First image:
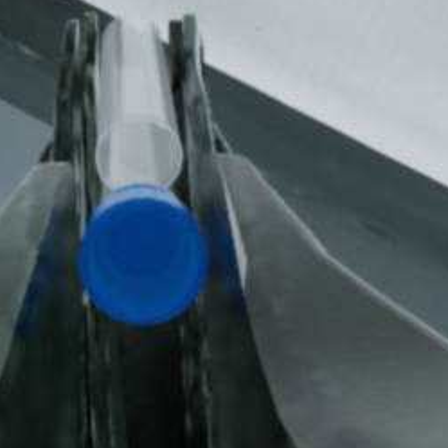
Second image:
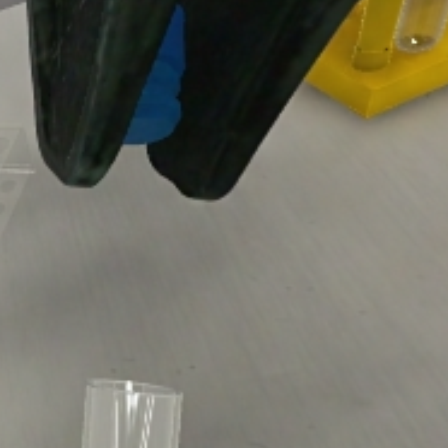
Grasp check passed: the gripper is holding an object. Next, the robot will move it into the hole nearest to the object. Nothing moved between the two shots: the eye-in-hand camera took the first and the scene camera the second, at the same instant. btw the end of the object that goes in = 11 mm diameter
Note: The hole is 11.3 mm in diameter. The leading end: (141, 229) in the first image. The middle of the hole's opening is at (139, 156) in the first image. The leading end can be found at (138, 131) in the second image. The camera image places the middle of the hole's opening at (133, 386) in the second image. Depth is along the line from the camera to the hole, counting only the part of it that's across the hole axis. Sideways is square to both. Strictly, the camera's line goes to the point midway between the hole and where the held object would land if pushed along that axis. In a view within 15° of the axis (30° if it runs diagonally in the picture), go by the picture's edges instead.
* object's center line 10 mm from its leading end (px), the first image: (142, 247)
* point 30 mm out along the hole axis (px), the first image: (144, 235)
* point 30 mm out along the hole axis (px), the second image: (150, 165)
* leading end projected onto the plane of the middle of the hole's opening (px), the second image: (119, 383)
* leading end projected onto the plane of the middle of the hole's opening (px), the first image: (135, 137)
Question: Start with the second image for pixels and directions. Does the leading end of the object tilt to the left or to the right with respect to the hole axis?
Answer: right
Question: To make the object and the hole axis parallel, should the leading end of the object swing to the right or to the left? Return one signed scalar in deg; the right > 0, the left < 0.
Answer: -5
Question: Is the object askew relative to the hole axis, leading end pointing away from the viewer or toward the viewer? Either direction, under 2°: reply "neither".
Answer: toward
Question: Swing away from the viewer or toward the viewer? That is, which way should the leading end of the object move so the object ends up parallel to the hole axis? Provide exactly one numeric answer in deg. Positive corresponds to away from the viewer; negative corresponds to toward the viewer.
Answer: +8
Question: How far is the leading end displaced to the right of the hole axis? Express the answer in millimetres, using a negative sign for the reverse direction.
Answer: -1.8
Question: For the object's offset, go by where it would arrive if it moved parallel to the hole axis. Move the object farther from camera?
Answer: No
